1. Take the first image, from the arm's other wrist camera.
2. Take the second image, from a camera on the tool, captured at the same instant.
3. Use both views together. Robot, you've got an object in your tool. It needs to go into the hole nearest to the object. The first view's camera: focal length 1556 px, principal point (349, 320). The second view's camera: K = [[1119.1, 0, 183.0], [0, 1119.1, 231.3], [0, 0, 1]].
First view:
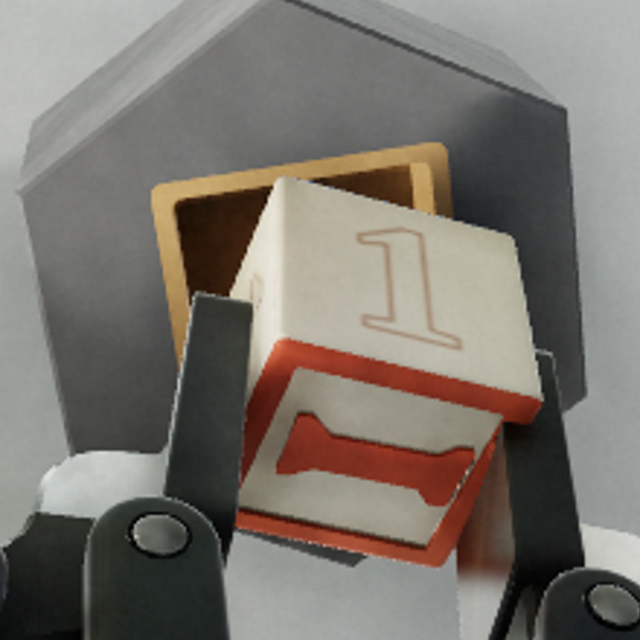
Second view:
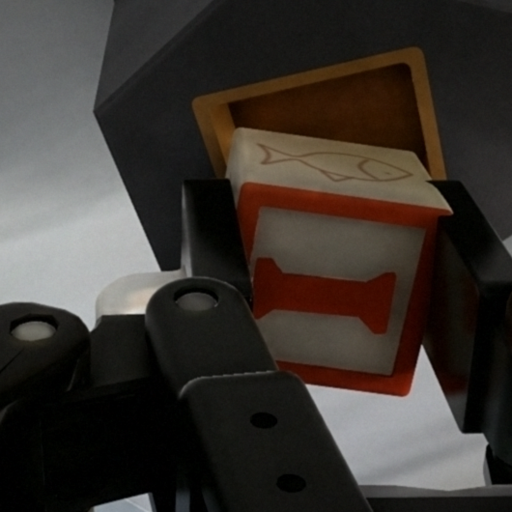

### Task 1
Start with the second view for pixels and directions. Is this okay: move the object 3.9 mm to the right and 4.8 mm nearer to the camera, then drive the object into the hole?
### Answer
No. Swing the object's rear end 5° to the left and 20° further from the camera, pivoting on its leading end. Twist it 25° anticlockwise, as seen from its rear end. Then make that move, and slide it straight in.

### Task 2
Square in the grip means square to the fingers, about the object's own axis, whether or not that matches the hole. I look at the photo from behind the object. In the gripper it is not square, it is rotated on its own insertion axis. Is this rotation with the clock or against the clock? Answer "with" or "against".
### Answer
with

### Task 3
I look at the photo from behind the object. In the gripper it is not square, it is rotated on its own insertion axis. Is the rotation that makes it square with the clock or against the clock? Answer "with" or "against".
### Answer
against
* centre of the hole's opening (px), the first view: (316, 301)
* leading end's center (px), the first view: (356, 292)
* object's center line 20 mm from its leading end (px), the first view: (362, 404)
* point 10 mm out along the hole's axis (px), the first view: (325, 329)
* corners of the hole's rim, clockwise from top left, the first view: (167, 201), (429, 160), (453, 395), (208, 435)
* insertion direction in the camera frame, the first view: [-0.13, -0.36, 0.92]
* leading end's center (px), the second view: (308, 223)
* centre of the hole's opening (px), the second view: (327, 164)
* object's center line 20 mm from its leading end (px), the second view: (320, 265)
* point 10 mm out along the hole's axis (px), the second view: (330, 200)
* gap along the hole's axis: 9.7 mm
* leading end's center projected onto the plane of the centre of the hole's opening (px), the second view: (306, 187)
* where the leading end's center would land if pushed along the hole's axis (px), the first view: (346, 267)

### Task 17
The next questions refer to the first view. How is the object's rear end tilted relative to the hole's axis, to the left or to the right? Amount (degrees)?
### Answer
11° left

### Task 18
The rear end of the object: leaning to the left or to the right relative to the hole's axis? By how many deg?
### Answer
11° left
